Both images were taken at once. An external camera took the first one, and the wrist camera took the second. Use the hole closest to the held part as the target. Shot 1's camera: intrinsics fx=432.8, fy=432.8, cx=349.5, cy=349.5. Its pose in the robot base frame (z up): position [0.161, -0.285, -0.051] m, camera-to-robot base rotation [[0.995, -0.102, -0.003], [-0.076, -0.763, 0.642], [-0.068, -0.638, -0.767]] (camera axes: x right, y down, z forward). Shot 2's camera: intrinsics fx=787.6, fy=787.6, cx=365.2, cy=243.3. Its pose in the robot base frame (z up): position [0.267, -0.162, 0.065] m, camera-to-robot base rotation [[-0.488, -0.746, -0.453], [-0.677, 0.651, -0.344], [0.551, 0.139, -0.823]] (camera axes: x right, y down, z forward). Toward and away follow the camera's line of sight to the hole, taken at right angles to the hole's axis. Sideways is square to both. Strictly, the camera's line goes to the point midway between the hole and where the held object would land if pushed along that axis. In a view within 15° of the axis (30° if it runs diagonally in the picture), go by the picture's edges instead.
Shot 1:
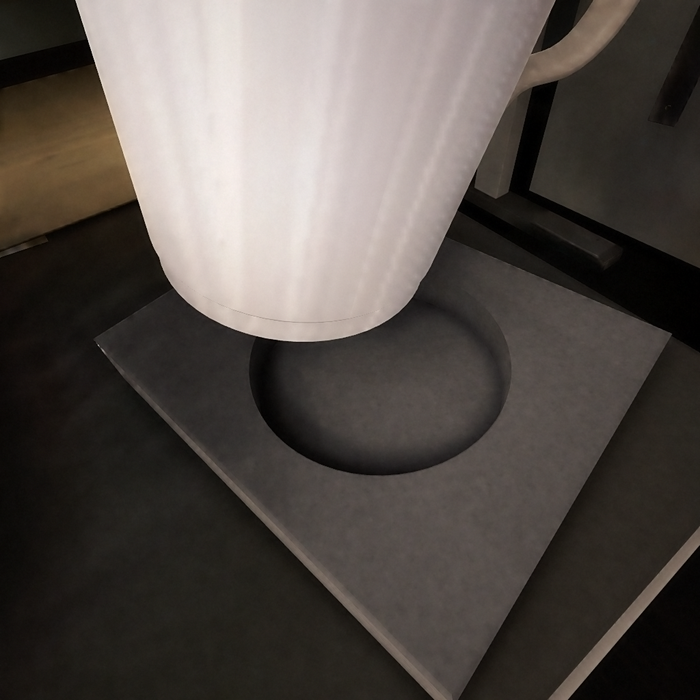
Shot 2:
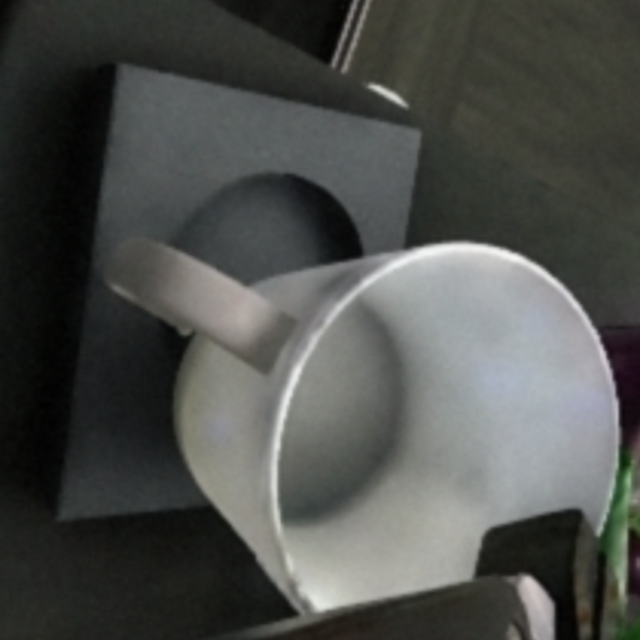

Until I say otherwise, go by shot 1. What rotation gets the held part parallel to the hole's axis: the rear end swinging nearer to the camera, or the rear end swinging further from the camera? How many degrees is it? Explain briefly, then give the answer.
If it were straight, the held part would be seen about 55° from end-on
It's seen about 52° from end-on
Its rear end leans 55 - 52 = 3° nearer to the camera, so its leading end points further from the camera
Final answer: 3° further

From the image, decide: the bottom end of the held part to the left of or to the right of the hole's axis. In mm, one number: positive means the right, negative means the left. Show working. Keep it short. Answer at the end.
Leading end at (296, 240), hole at (376, 350)
Gap along the axis ≈ 22.5 mm
Pushed straight in, it lands at (309, 306)
Its miss has a component of 61.1 px to the left
Scale that way ≈ 3.68 px/mm
Offset = 61.1 / 3.68 = 16.6 mm
Final answer: -16.6

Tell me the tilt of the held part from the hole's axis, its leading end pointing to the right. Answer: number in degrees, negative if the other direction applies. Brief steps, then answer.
Leading end at (296, 240)
30 mm back along its center line: (304, 114)
If it were straight, that would be at (271, 111)
The difference has a component of 32.6 px to the right
At about 5.2 px/mm, that's 32.6 / 5.2 = 6.3 mm
Its rear end leans asin(6.3 / 30) = 12° that way, so its leading end points to the left
Final answer: -12

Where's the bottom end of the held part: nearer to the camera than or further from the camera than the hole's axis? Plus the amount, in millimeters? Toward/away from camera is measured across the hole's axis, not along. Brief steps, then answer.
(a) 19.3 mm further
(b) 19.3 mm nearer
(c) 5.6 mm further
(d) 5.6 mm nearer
Shot 1: leading end at (296, 240), hole at (376, 350)
Shot 2: leading end at (290, 395), hole at (268, 287)
Let g be the gap along the axis, d the offset away from shot 1's camera, and s the offset to the right in shot 1
s ≈ -16.6 mm
In shot 1 it looks 27.6 mm out along the axis: 0.64 g + 0.76 d + 0.09 s = 27.6
In shot 2 it looks 16.6 mm out along the axis: 0.48 g - 0.38 d - 0.79 s = 16.6
Solving: g = 22.5 mm, d = 19.3 mm
Final answer: a

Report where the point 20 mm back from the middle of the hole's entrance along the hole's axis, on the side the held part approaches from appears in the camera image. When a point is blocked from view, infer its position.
(374, 292)

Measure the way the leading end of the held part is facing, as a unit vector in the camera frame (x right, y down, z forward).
[-0.15, 0.61, 0.78]

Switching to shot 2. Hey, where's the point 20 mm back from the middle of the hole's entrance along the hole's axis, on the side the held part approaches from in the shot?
(302, 301)

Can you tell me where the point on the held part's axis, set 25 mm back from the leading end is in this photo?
(330, 408)

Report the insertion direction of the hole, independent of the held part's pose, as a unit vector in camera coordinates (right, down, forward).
[-0.55, -0.14, 0.82]

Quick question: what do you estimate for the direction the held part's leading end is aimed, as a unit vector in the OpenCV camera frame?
[-0.46, 0.05, 0.89]

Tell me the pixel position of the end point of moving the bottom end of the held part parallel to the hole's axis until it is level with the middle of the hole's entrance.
(254, 372)
